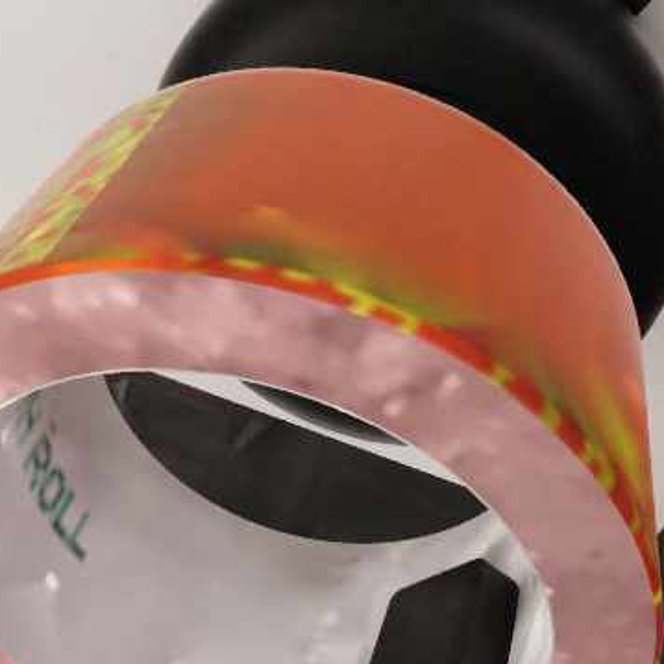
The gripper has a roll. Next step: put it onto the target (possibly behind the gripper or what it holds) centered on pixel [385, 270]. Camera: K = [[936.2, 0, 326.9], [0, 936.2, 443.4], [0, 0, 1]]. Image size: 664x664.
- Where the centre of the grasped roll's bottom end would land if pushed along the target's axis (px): (370, 226)
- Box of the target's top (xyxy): [194, 72, 591, 421]
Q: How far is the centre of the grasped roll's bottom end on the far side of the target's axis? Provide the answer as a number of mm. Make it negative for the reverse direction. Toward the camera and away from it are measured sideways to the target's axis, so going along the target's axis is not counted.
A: -8.7
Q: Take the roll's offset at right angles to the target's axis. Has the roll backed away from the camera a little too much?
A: No
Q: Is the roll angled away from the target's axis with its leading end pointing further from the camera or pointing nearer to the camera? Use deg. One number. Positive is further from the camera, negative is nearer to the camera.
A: 1
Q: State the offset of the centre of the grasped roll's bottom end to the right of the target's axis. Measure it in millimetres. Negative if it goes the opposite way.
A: -5.6
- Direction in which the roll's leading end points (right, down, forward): [0.20, -0.65, 0.73]
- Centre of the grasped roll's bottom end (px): (318, 379)
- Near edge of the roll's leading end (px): (407, 81)
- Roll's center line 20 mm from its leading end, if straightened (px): (289, 463)
